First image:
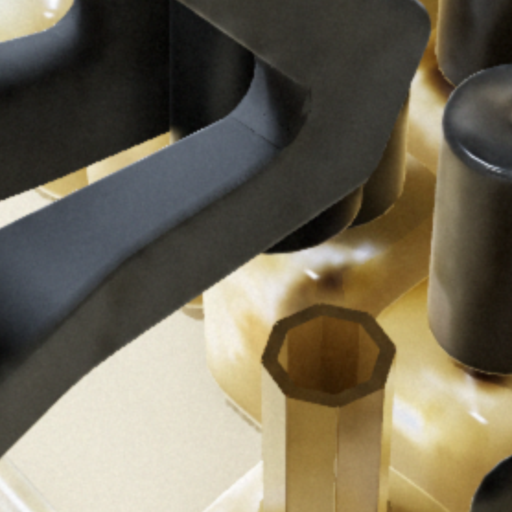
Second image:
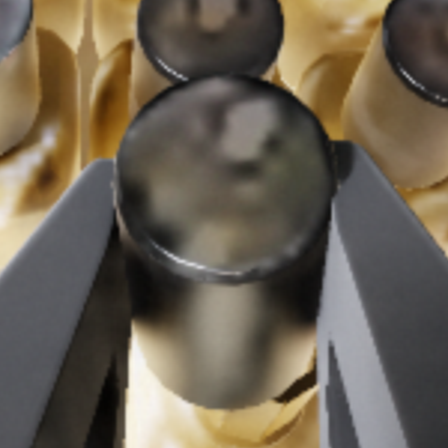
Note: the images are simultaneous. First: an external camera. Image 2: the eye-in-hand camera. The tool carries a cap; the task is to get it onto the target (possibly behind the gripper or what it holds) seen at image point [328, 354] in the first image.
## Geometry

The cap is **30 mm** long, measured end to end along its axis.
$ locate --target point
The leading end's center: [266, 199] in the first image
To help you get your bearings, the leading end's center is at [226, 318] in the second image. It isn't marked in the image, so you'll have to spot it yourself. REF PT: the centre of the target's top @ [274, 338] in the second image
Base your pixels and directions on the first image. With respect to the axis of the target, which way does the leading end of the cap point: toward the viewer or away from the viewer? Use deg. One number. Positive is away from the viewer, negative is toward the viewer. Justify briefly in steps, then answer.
If it were straight, the cap would be seen about 43° from end-on
It's seen about 52° from end-on
Its top leans 52 - 43 = 9° away from the viewer, so its leading end points toward the viewer
Answer: -9
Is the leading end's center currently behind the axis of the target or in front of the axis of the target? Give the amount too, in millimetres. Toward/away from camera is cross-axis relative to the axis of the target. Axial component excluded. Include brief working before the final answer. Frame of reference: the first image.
The first image: leading end at [266, 199], target at [328, 354]
The second image: leading end at [226, 318], target at [274, 338]
Let g be the gap along the axis, d the offset away from the first image's camera, and s the offset to the right in the first image
s ≈ -5.3 mm
In the first image it looks 12.7 mm out along the axis: 0.63 g + 0.78 d + 0.02 s = 12.7
In the second image it looks -4.3 mm across the axis (right is positive): -0.98 d + 0.2 s = -4.3
Solving: g = 16.2 mm, d = 3.3 mm
Answer: 3.3 mm behind
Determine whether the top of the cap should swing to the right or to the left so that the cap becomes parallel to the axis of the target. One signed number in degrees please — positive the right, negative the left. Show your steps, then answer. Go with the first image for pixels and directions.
Leading end at [266, 199]
10 mm back along its center line: [269, 99]
If it were straight, that would be at [264, 112]
The difference has a component of 4.9 px to the right
At about 12.69 px/mm, that's 4.9 / 12.69 = 0.4 mm
Its top leans asin(0.4 / 10) = 2° that way, so its leading end points to the left
Answer: -2
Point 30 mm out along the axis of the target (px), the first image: [333, 107]
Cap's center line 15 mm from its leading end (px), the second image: [225, 250]
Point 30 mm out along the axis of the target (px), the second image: [319, 261]
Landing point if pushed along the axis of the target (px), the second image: [211, 355]
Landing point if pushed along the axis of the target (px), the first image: [267, 325]
